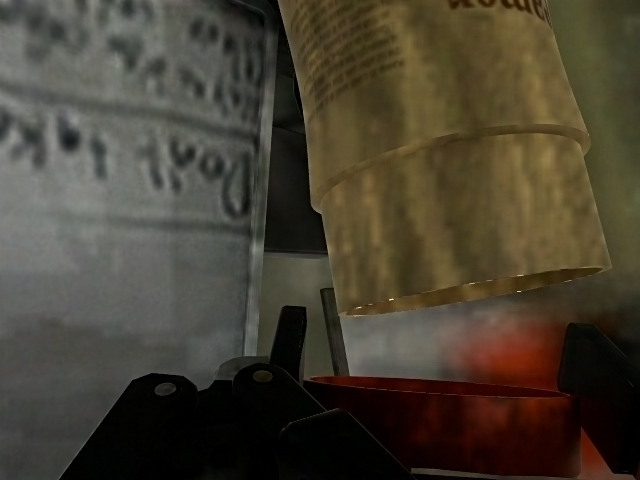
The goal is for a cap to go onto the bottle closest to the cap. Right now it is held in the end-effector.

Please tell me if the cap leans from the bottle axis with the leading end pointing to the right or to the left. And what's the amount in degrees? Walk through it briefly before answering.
Leading end at (433, 384)
20 mm back along its center line: (432, 460)
If it were straight, that would be at (448, 459)
The difference has a component of 15.5 px to the left
At about 3.71 px/mm, that's 15.5 / 3.71 = 4.2 mm
Its back end leans asin(4.2 / 20) = 12° that way, so its leading end points to the right
So: 12° right
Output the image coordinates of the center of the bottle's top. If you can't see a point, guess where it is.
(466, 295)
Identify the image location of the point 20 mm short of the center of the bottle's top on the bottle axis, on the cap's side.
(483, 373)
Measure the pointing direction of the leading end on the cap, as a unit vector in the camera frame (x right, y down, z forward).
[0.05, -0.98, 0.19]
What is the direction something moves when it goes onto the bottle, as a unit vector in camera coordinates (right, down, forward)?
[-0.16, -0.97, 0.20]
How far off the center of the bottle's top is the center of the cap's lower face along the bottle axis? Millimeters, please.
22.1 mm
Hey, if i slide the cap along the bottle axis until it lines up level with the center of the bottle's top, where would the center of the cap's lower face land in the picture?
(418, 306)
